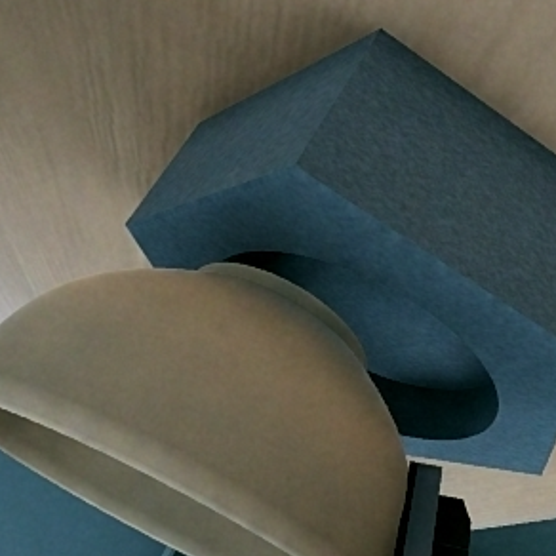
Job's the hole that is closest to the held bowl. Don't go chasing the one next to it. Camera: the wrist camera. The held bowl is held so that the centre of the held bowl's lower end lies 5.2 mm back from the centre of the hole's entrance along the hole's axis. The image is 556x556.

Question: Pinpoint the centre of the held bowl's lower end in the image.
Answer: (278, 332)
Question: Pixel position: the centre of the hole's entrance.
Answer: (346, 360)
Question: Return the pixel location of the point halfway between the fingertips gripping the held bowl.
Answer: (392, 509)
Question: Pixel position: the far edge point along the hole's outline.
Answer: (316, 402)
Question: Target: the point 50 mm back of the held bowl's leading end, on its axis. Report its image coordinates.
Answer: (173, 511)
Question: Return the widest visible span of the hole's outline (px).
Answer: 318 px
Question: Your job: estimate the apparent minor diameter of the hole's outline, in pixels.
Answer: 134 px
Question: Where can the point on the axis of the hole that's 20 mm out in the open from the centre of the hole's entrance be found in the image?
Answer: (313, 425)
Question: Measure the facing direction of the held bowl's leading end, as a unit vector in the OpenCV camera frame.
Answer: [0.41, -0.82, 0.38]
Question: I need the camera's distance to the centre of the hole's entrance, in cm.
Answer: 16.0 cm
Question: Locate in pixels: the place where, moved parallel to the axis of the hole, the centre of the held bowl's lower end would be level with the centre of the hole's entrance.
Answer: (287, 315)
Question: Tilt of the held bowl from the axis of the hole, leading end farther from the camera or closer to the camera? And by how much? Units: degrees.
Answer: farther, 3°
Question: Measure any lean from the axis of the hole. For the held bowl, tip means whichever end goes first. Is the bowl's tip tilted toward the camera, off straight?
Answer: No.
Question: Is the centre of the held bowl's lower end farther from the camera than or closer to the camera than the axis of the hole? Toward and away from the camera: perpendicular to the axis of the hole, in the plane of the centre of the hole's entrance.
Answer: closer
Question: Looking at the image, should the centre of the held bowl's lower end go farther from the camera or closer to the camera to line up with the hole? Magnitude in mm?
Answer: farther, 6.7 mm
